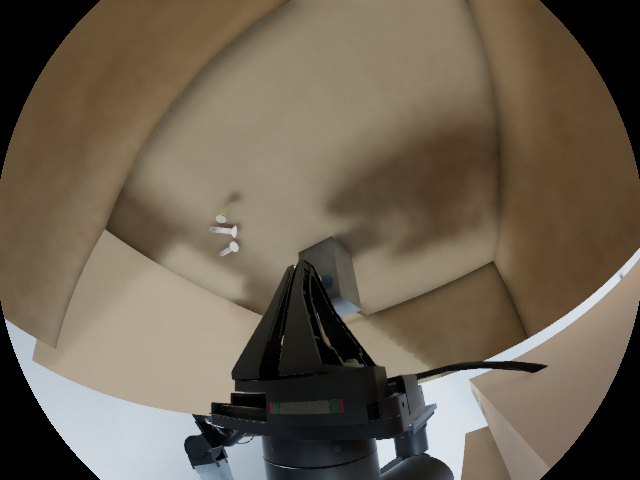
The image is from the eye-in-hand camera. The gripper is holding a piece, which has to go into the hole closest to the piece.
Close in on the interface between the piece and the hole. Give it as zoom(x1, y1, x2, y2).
zoom(240, 220, 340, 320)
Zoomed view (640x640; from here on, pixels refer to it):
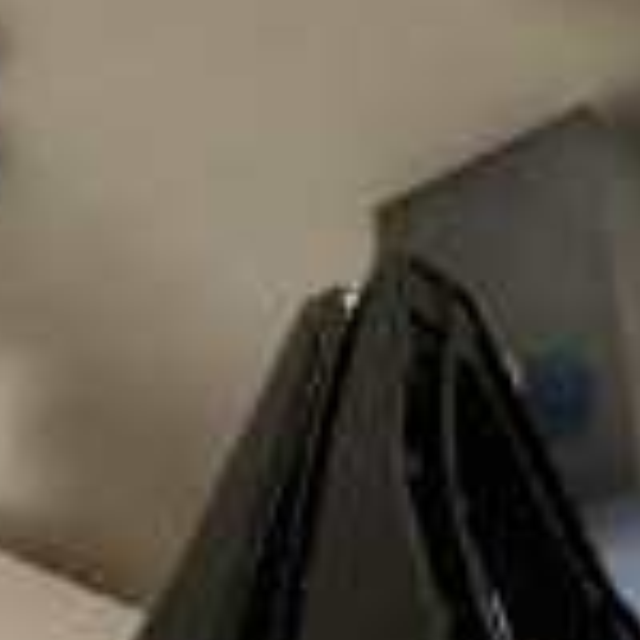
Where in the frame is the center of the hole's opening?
[546, 397]
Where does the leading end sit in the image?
[485, 390]
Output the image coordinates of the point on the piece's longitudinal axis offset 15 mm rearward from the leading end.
[407, 337]
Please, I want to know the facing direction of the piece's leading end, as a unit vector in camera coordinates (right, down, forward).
[0.53, 0.50, 0.69]
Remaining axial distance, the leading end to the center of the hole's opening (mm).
13.0 mm
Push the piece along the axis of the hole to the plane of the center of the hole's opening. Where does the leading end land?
[548, 432]
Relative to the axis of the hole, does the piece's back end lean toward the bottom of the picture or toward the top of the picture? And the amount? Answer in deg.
0°
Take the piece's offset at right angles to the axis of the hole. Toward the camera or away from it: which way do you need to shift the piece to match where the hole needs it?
Away
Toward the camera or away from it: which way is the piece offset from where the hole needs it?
Toward
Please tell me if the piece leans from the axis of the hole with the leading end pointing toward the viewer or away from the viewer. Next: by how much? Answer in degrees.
2° away
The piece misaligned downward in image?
Yes
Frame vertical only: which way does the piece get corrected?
Toward the top
